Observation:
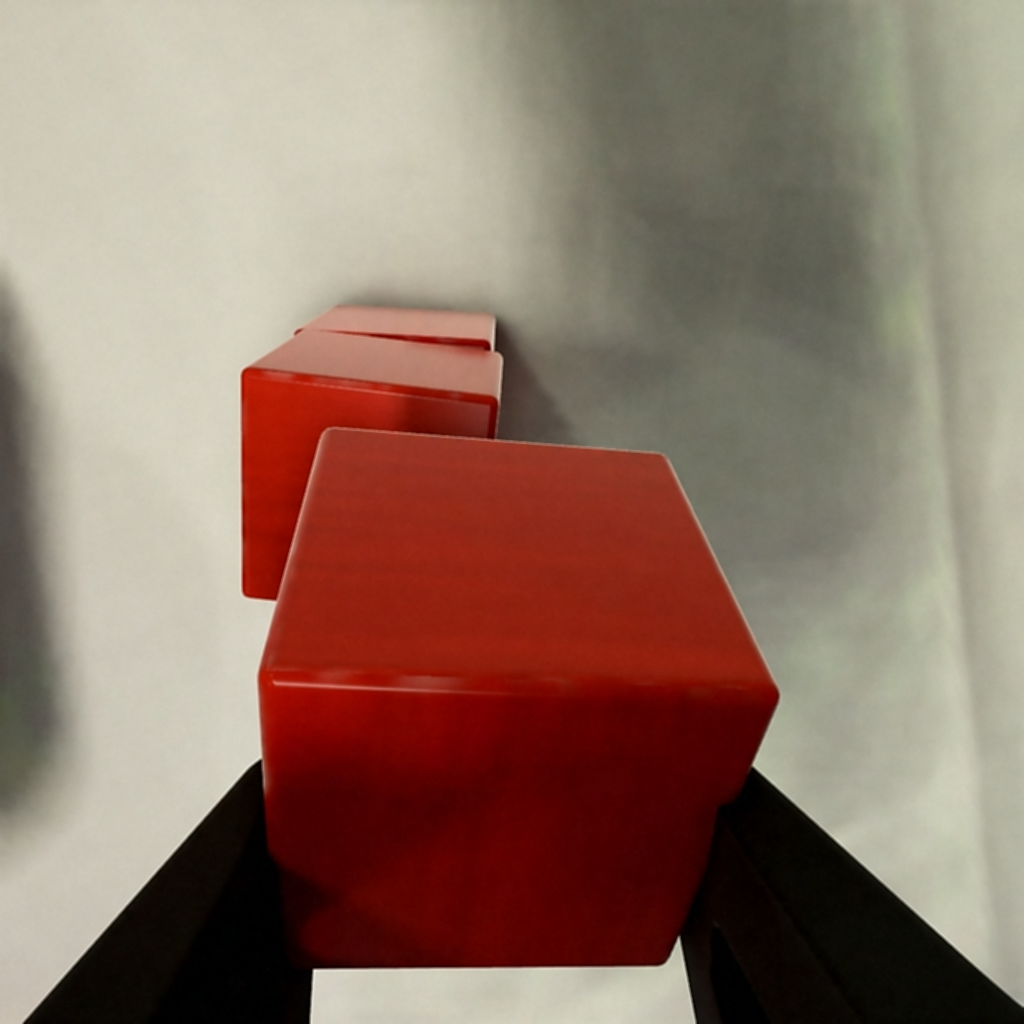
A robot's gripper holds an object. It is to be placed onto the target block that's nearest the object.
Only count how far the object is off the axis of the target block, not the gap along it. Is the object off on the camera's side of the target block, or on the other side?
the camera's side
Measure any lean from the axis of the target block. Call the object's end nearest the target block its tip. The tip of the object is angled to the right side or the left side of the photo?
It is angled to the left side.
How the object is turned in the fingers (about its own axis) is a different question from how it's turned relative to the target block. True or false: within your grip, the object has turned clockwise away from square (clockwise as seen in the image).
True
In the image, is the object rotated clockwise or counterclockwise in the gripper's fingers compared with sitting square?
clockwise
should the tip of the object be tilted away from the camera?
yes
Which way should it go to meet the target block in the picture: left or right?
Left
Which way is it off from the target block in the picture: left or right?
Right
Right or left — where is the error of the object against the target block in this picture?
Right
